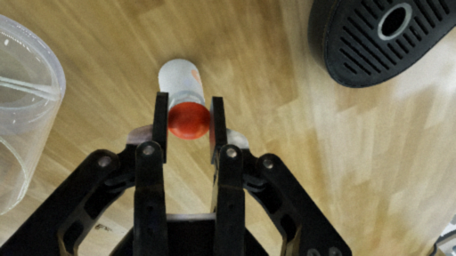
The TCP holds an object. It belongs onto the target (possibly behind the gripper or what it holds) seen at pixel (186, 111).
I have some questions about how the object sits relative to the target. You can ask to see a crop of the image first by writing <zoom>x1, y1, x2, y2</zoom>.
<zoom>140, 70, 240, 170</zoom>
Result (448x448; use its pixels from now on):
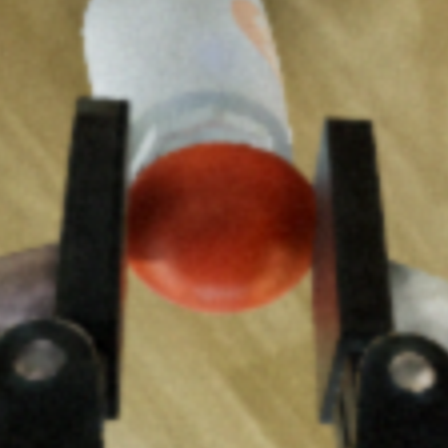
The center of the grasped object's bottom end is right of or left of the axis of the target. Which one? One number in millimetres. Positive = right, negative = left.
+0.8
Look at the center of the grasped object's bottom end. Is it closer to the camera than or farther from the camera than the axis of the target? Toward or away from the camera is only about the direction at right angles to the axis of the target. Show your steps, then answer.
Leading end at (222, 220), target at (209, 183)
Gap along the axis ≈ 11.9 mm
Pushed straight on, it lands at (212, 174)
Its miss has a component of 8.4 px closer to the camera
Scale that way ≈ 5.18 px/mm
Offset = 8.4 / 5.18 = 1.6 mm
Answer: Closer
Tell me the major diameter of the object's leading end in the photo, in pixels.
200 px
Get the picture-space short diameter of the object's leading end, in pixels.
152 px
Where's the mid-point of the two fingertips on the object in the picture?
(226, 158)
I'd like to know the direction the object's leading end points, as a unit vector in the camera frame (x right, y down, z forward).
[-0.13, -0.66, 0.74]
